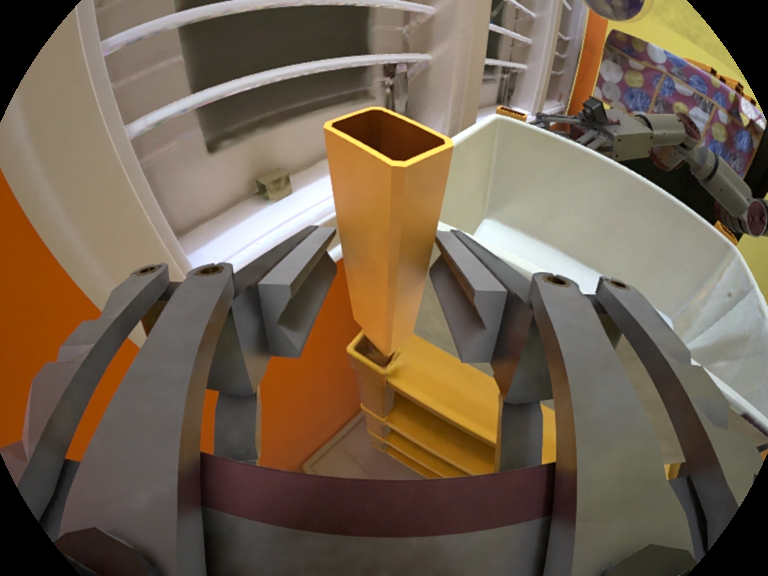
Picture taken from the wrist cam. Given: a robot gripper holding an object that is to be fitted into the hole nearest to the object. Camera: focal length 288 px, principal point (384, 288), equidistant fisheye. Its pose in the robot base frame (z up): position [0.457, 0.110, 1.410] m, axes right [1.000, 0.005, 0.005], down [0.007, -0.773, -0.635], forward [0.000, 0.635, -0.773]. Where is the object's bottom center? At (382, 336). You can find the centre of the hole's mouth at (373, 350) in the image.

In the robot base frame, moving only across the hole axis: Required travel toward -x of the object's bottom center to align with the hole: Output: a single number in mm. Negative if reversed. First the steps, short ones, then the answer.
Move to the right ≈ -6.8 mm, along [1.00, 0.04, 0.00]
Move away from the viewer ≈ 4.4 mm, along [-0.04, 1.00, 0.00]
x: -6.8 × 1.0 + 4.4 × -0.04 = -7.0 mm
Answer: 7.0
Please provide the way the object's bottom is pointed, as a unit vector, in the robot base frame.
[-0.01, 0.12, -0.99]
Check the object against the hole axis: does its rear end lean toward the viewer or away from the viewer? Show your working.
Bottom at (382, 336)
50 mm back along its center line: (383, 299)
If it were straight, that would be at (382, 289)
The difference has a component of 9.4 px toward the viewer
At about 1.52 px/mm, that's 9.4 / 1.52 = 6.2 mm
Its rear end leans asin(6.2 / 50) = 7° that way, so its bottom points away from the viewer
Answer: Toward
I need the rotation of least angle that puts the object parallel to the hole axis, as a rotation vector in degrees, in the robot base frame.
[-7, 0, 0]
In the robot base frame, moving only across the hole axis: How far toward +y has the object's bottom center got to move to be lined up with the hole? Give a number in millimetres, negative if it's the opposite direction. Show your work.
Move to the right ≈ -6.8 mm, along [1.00, 0.04, 0.00]
Move away from the viewer ≈ 4.4 mm, along [-0.04, 1.00, 0.00]
y: -6.8 × 0.04 + 4.4 × 1.0 = 4.1 mm
Answer: 4.1
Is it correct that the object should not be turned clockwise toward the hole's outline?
Yes
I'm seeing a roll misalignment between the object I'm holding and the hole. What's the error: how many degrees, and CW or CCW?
14° CW
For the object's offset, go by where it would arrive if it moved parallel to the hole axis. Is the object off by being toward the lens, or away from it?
Toward the lens, 4.4 mm.
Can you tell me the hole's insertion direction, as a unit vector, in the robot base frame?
[0.00, 0.00, -1.00]
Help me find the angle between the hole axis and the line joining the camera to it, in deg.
27°
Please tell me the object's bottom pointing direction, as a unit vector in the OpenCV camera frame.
[-0.01, 0.53, 0.85]
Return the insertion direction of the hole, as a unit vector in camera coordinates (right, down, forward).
[0.00, 0.63, 0.77]
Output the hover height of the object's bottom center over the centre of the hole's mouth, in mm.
28.3 mm
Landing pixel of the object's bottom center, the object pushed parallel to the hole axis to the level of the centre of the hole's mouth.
(382, 355)
